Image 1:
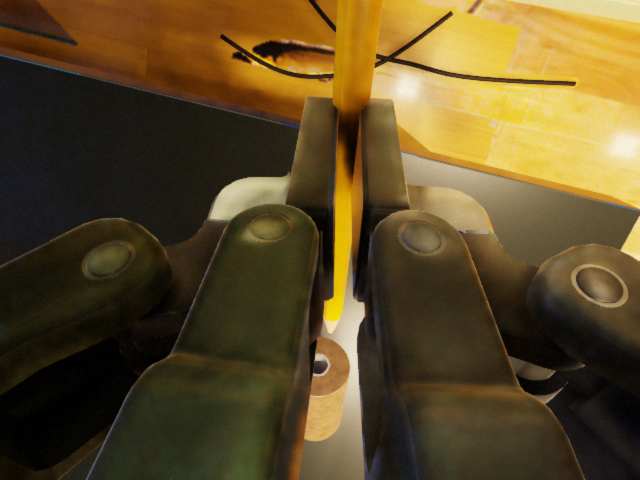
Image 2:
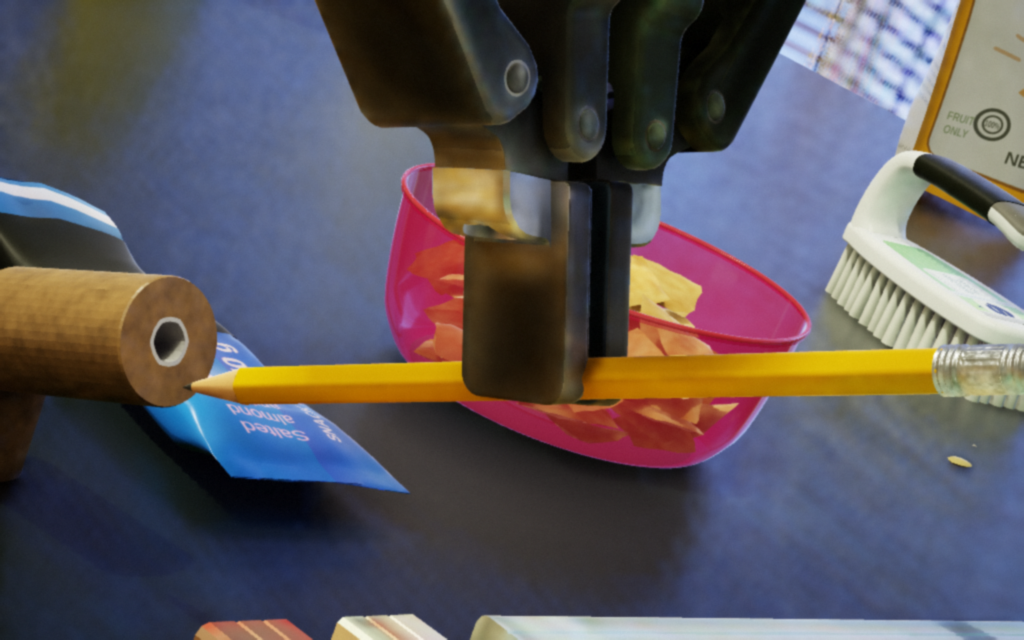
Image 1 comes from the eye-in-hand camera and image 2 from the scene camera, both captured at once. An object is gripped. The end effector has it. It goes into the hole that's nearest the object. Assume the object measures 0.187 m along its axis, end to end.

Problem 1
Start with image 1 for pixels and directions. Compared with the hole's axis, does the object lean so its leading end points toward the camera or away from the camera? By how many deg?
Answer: Away, 5 degrees

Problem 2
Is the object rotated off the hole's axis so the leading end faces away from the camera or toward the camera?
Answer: Away
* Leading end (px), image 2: (183, 387)
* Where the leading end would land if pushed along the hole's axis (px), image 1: (328, 346)
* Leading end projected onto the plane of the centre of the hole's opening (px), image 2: (151, 384)
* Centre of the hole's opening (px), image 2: (169, 341)

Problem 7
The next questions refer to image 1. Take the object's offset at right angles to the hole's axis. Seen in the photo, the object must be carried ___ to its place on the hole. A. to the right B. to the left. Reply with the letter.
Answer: B

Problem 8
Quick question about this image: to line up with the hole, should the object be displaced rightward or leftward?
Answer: It should be displaced leftward.
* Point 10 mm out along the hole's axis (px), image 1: (318, 351)
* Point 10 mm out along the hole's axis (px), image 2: (205, 344)
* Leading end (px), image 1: (329, 334)
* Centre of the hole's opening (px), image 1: (317, 364)
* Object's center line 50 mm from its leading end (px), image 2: (378, 383)
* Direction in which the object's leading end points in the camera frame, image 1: [-0.02, 0.65, 0.76]

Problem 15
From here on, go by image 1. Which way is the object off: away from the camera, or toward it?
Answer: away

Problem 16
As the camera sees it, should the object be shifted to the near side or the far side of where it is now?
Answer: the near side

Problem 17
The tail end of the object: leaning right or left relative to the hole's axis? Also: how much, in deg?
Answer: 0 degrees

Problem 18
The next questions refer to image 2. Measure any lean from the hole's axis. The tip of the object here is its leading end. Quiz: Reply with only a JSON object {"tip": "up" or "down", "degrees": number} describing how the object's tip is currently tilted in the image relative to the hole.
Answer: {"tip": "down", "degrees": 5}

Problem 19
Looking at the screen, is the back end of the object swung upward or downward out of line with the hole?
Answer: upward

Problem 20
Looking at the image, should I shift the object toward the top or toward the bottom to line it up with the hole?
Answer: Shift it toward the top of the image.

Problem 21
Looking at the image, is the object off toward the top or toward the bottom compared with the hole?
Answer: It's off toward the bottom of the image.
